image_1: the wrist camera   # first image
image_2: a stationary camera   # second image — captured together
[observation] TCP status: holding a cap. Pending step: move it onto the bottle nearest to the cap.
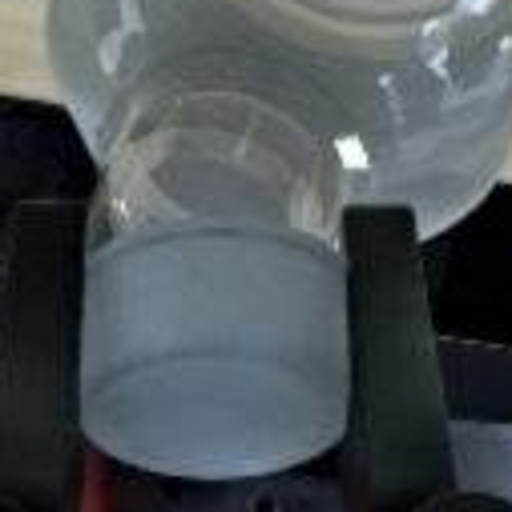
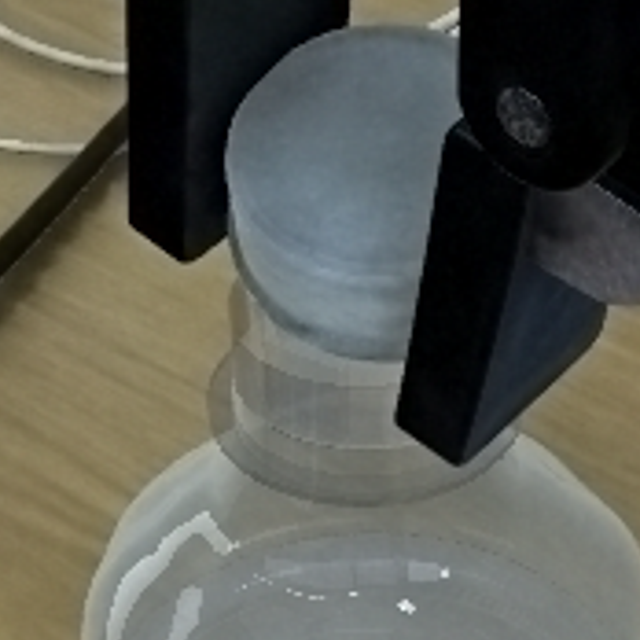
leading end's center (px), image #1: [217, 301]
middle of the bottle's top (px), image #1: [206, 234]
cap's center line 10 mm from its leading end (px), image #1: [216, 394]
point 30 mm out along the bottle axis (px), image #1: [123, 427]
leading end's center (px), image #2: [391, 219]
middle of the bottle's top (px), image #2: [363, 298]
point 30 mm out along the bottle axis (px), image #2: [353, 8]
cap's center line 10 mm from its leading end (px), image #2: [384, 156]
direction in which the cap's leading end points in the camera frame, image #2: [0.19, 0.37, 0.91]
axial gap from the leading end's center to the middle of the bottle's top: 10.3 mm
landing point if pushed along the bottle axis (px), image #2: [393, 313]
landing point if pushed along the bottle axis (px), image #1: [241, 241]

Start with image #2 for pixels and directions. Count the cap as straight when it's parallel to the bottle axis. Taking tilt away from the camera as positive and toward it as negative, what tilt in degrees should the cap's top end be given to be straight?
+24°

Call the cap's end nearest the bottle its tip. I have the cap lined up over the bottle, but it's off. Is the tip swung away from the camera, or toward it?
Away from the camera.

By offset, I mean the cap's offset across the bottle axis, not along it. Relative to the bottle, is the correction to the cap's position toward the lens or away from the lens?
Away from the lens

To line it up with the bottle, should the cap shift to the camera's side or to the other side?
the other side

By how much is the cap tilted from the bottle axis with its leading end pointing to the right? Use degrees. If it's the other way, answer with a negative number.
3

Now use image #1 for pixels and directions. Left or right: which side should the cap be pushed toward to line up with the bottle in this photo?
left
